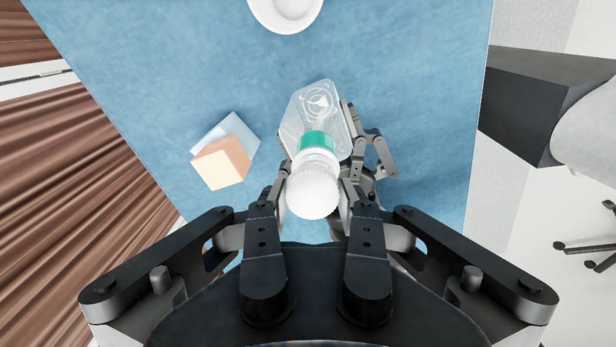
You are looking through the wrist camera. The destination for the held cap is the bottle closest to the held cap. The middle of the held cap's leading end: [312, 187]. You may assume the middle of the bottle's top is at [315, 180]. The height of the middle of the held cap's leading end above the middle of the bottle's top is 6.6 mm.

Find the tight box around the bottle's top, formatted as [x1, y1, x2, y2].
[294, 162, 336, 196]
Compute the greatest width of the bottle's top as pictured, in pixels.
42
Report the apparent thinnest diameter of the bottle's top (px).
34
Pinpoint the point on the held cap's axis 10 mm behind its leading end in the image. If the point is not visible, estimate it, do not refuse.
[312, 193]
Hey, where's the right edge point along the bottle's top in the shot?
[336, 181]
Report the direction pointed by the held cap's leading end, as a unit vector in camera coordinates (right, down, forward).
[0.02, -0.35, 0.94]
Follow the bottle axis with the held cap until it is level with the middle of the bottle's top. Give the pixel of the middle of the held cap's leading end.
[312, 182]
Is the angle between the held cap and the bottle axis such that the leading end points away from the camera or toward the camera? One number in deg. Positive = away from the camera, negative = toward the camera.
12.7
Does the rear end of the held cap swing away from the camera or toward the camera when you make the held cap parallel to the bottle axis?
away
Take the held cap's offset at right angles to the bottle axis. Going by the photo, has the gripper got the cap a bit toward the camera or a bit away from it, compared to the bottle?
A bit away from the camera, 1.6 mm.
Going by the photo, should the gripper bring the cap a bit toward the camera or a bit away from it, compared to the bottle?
A bit toward the camera, 1.6 mm.
